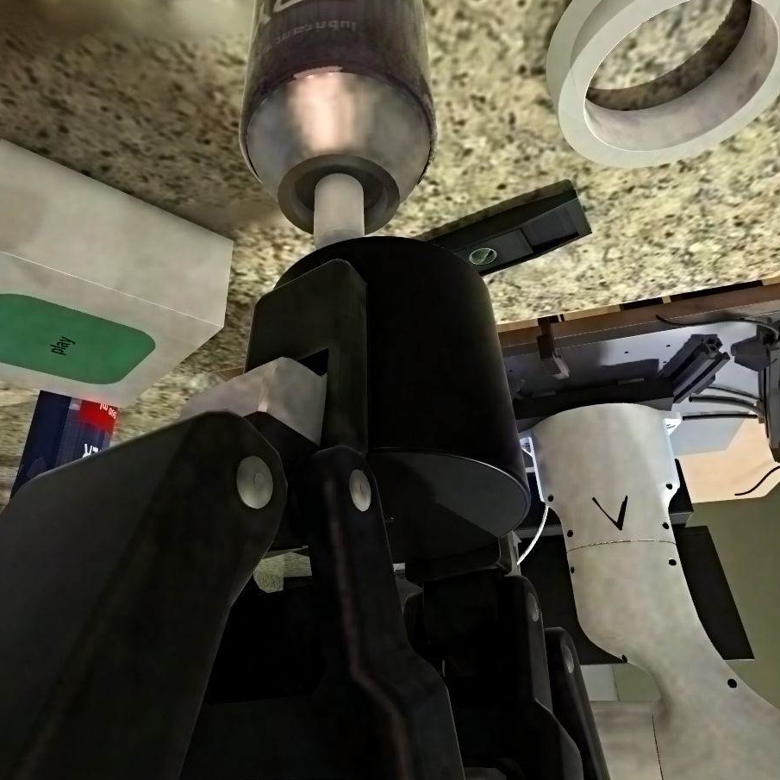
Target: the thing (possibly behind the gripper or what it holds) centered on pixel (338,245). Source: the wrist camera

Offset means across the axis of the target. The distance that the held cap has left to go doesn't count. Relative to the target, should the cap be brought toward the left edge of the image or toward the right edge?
It should be brought toward the left edge.

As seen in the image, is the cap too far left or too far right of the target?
Too far right

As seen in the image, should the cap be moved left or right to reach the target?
Left

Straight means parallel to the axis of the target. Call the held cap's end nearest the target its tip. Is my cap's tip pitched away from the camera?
Yes.

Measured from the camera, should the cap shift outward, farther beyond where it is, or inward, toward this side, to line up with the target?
Inward
